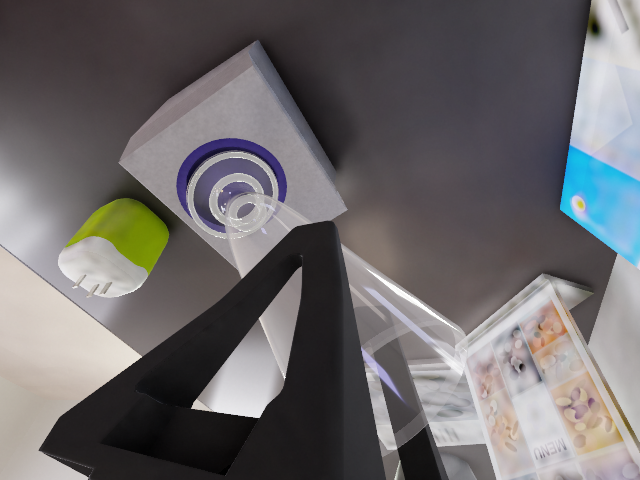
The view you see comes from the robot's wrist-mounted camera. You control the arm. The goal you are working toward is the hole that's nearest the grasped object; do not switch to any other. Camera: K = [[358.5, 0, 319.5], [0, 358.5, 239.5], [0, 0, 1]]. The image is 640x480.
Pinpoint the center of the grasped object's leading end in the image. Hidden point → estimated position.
(234, 196)
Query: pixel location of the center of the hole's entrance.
(233, 190)
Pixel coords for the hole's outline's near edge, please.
(230, 146)
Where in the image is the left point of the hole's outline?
(186, 192)
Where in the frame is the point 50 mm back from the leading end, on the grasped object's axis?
(263, 233)
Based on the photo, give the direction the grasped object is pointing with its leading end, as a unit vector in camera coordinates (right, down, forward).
[-0.46, -0.44, 0.77]
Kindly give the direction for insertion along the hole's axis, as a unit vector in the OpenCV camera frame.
[-0.23, -0.59, 0.77]
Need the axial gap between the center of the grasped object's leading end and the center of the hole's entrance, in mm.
8.1 mm
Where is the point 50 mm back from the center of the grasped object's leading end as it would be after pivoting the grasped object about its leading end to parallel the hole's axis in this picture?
(238, 249)
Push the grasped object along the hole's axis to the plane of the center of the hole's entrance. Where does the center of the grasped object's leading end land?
(233, 189)
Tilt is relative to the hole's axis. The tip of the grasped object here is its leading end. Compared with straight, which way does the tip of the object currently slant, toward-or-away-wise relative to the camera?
Away from the camera
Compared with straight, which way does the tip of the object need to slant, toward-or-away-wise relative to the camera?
Toward the camera
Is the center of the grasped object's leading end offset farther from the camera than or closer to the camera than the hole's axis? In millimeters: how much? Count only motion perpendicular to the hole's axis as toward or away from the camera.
closer, 0.3 mm
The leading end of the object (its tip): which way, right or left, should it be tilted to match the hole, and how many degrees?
Right, 14°
